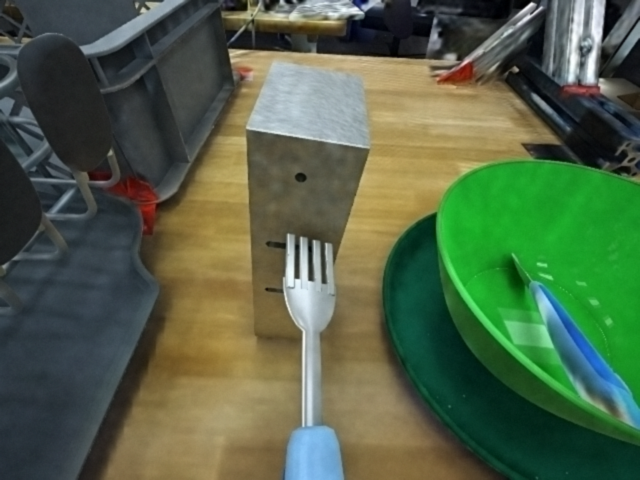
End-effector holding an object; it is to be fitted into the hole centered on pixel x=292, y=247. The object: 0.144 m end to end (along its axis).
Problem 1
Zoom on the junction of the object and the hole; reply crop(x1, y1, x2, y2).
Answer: crop(170, 100, 550, 480)
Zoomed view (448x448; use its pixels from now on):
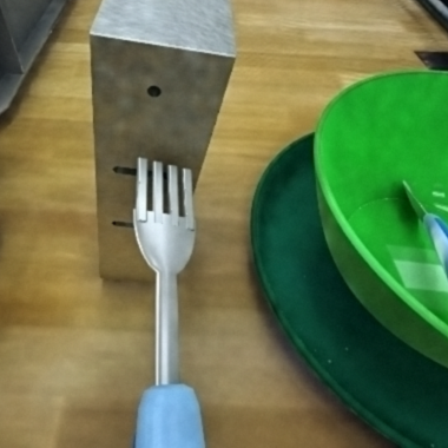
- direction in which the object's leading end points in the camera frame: [-0.03, -0.86, 0.52]
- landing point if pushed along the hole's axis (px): (165, 154)
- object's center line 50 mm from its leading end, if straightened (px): (148, 347)
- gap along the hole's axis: 3.9 mm
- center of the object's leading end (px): (165, 163)
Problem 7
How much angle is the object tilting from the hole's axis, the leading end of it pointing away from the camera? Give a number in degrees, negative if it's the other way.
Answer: -10
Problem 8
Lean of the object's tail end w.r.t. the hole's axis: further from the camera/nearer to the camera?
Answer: further
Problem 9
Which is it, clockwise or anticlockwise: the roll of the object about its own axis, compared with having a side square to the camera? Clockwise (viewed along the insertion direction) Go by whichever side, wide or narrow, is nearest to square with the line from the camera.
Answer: clockwise
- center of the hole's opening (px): (144, 173)
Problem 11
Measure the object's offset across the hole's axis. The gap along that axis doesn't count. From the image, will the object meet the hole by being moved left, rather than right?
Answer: Yes
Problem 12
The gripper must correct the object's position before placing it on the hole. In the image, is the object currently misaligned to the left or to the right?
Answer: To the right
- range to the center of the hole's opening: 11.5 cm
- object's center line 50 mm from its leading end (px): (167, 354)
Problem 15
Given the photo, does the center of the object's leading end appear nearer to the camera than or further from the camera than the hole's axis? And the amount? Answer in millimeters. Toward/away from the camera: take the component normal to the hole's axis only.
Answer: nearer, 10.4 mm
